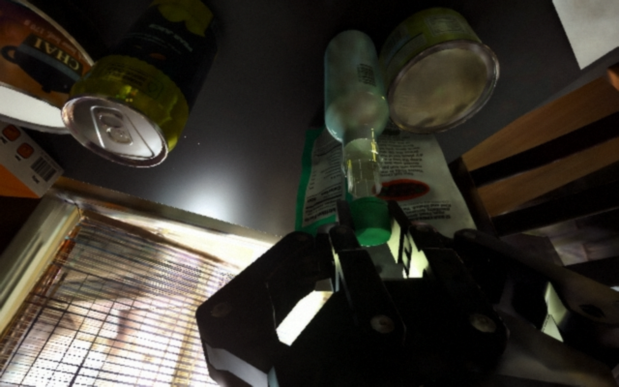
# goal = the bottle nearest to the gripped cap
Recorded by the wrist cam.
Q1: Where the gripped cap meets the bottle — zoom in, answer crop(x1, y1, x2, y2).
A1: crop(330, 160, 430, 260)
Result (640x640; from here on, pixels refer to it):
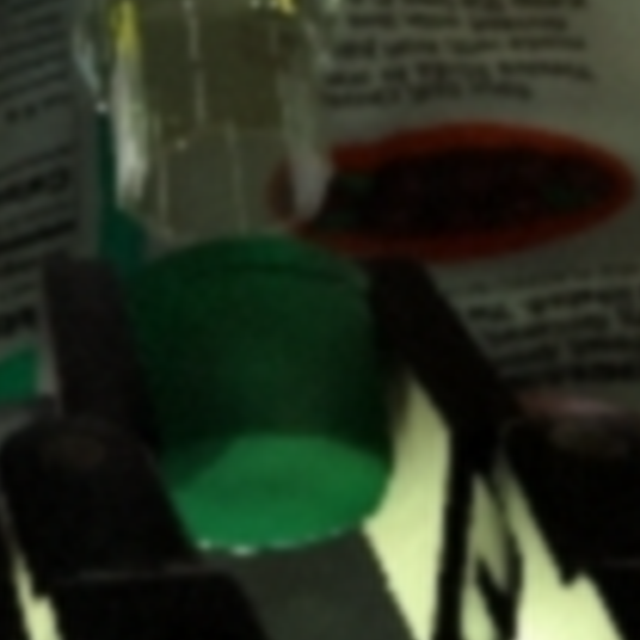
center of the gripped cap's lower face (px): (239, 308)
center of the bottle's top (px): (224, 189)
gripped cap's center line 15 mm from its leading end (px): (256, 447)
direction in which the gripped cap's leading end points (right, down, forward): [0.02, -0.81, 0.59]
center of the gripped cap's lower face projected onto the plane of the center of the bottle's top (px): (229, 230)
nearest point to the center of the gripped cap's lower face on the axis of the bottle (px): (234, 268)
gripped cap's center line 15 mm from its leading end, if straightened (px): (255, 447)
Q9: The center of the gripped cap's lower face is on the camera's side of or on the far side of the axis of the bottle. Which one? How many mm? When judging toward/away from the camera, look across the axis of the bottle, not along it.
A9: far side, 7 mm
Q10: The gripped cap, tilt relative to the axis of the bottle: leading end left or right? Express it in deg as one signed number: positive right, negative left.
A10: -0.4
